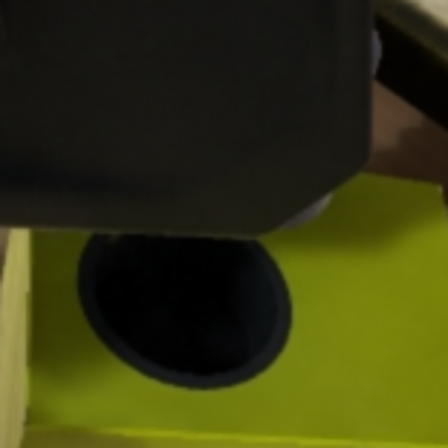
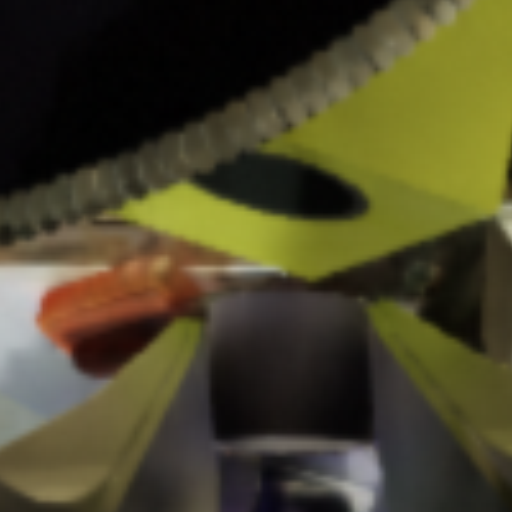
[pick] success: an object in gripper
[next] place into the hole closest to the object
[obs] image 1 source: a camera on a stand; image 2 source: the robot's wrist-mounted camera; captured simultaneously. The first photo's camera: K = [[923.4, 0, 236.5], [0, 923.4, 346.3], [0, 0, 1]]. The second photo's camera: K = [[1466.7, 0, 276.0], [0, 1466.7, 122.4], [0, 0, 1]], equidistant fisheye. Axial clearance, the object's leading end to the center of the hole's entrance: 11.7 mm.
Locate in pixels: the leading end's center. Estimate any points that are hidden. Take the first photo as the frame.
(237, 166)

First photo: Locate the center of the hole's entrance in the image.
(188, 291)

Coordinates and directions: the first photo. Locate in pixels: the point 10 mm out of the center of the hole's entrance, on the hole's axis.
(218, 229)

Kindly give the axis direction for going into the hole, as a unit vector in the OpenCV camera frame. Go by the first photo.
[-0.31, 0.50, 0.81]

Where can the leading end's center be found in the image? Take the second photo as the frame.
(292, 308)

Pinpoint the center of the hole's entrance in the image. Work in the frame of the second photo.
(270, 185)

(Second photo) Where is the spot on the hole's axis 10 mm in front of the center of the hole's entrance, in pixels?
(249, 273)

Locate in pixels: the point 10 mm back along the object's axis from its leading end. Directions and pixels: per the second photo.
(290, 400)

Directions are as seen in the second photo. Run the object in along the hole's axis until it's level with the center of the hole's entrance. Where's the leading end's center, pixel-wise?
(315, 206)

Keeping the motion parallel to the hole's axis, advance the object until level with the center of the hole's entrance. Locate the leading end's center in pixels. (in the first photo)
(201, 242)

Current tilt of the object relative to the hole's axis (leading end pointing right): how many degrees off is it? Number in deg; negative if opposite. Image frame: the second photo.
-12

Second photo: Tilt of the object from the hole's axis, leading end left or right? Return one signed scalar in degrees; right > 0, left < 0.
-12

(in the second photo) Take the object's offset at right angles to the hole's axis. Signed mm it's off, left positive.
-5 mm

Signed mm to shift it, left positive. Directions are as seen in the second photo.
5 mm

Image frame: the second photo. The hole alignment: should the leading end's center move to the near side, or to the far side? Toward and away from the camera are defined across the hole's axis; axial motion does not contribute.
Near side

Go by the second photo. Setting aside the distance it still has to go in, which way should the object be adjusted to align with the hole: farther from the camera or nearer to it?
Nearer

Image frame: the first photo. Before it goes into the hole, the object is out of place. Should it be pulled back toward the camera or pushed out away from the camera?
Pulled back

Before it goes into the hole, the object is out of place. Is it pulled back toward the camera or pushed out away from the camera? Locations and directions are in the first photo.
Pushed out

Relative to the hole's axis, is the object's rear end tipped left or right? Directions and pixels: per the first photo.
Left
